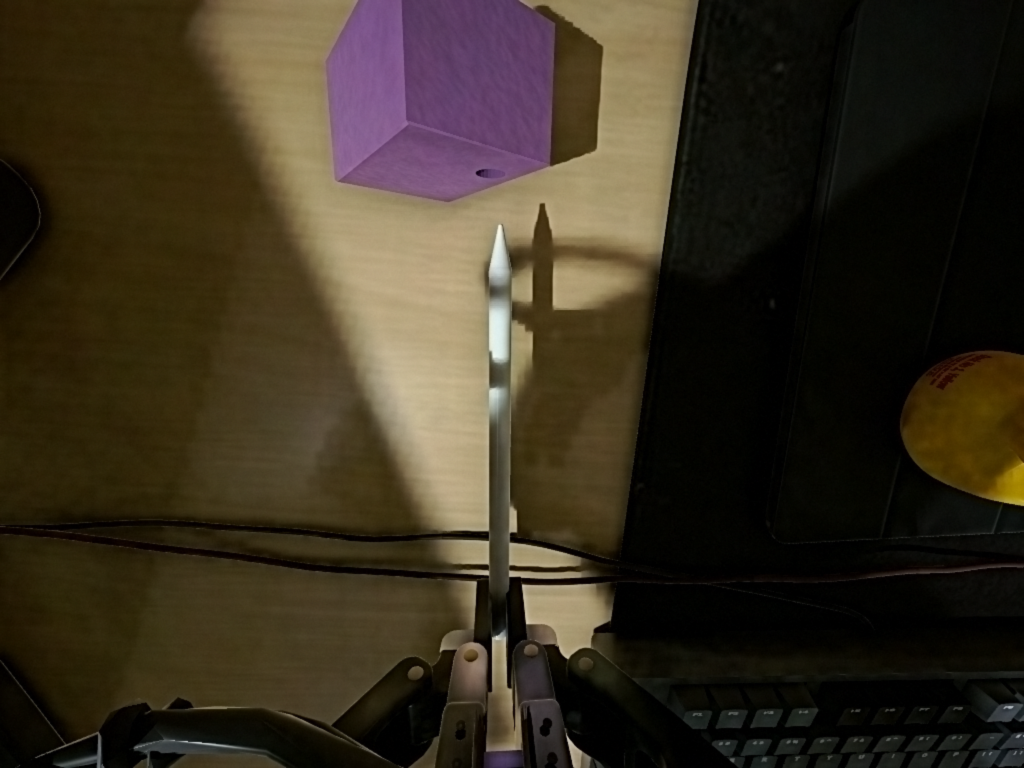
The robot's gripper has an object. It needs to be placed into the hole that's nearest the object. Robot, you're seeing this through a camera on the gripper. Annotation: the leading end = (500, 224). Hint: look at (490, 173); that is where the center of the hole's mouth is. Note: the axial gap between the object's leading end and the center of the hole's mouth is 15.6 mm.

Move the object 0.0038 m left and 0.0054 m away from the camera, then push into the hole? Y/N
No. That move goes the wrong way. Swing the object's back end 4° away from the camera, pivoting on its leading end. Move the object 0.0038 m left and 0.0054 m towards the camera. Then guide it straight in.
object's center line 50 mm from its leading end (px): (500, 356)
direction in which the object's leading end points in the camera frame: [0.01, -0.99, -0.17]
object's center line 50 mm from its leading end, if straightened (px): (499, 355)
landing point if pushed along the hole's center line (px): (501, 178)
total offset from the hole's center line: 0.0066 m
